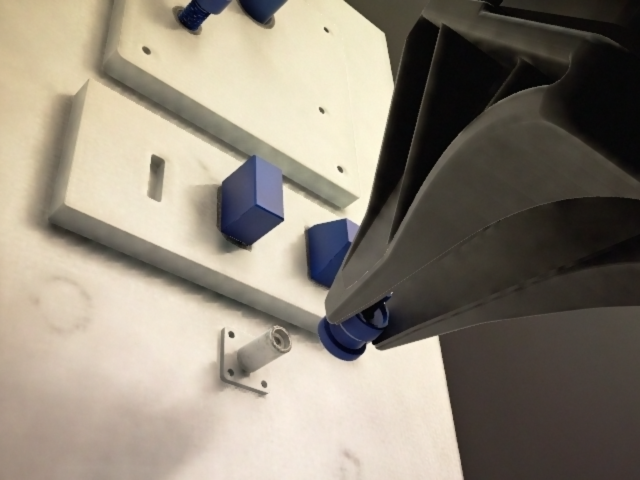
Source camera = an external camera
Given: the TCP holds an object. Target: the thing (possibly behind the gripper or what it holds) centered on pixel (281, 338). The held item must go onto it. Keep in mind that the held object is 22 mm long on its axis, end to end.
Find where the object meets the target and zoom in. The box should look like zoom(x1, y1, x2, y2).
zoom(240, 270, 440, 470)
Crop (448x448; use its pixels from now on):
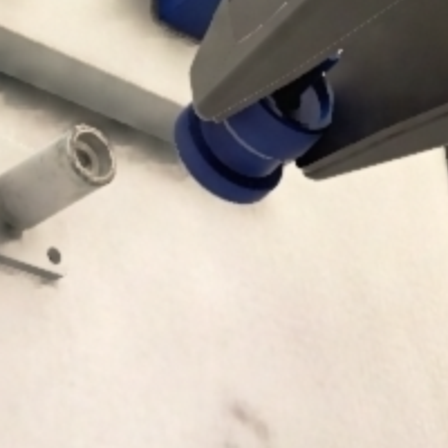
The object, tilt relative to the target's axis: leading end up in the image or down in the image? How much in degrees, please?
Down, 12°
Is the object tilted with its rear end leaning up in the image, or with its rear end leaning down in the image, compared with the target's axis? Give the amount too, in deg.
Up, 12°
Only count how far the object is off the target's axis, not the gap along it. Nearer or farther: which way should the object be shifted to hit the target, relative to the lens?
Nearer
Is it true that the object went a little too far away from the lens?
Yes
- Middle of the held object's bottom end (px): [221, 155]
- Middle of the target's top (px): [93, 154]
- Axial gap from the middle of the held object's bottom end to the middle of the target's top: 17 mm
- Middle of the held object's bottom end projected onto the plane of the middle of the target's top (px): [129, 208]
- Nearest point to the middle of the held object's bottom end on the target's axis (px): [183, 98]
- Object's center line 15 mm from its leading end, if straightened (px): [311, 104]
